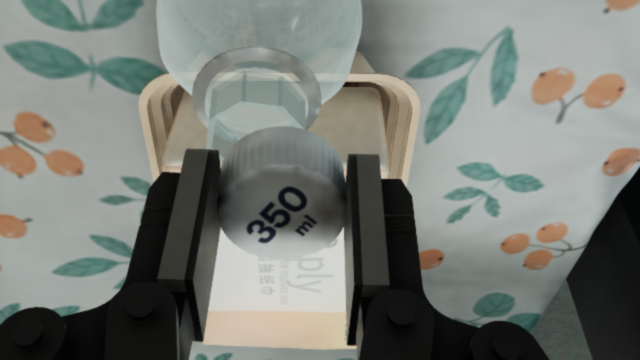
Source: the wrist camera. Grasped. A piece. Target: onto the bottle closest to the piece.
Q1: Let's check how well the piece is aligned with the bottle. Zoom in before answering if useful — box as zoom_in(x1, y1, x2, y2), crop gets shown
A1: zoom_in(150, 0, 440, 290)
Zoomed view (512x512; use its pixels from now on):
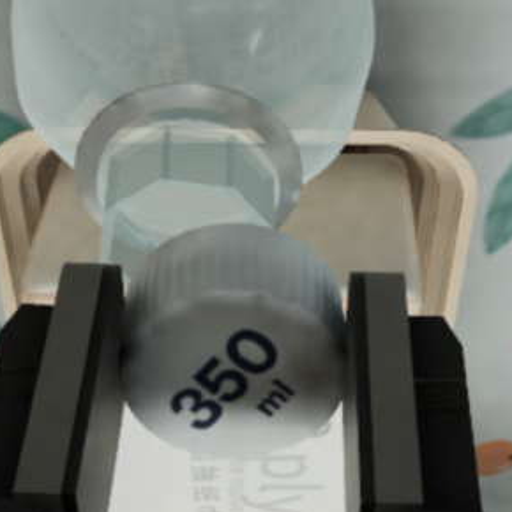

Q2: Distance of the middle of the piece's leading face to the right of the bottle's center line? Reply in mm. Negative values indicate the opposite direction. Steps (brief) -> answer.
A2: Leading end at (233, 311), bottle at (186, 247)
Gap along the axis ≈ 5.4 mm
Pushed straight on, it lands at (234, 283)
Its miss has a component of 48.4 px right
Scale that way ≈ 7.33 px/mm
Offset = 48.4 / 7.33 = 6.6 mm
=> +6.6

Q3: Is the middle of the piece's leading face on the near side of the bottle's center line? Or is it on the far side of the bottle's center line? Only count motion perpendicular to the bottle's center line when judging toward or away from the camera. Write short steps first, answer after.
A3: Leading end at (233, 311), bottle at (186, 247)
Gap along the axis ≈ 5.4 mm
Pushed straight on, it lands at (234, 283)
Its miss has a component of 34.9 px to the far side
Scale that way ≈ 5.24 px/mm
Offset = 34.9 / 5.24 = 6.7 mm
=> Far side

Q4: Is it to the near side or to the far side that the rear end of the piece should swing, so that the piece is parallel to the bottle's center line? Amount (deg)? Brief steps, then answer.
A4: Leading end at (233, 311)
10 mm back along its center line: (234, 359)
If it were straight, that would be at (233, 366)
The difference has a component of 6.5 px to the near side
At about 5.07 px/mm, that's 6.5 / 5.07 = 1.3 mm
Its rear end leans asin(1.3 / 10) = 7° that way, so its leading end points to the far side
=> Far side, 7°
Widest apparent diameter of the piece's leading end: 218 px
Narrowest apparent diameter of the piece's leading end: 169 px
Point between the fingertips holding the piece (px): (233, 351)
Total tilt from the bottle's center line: 7°
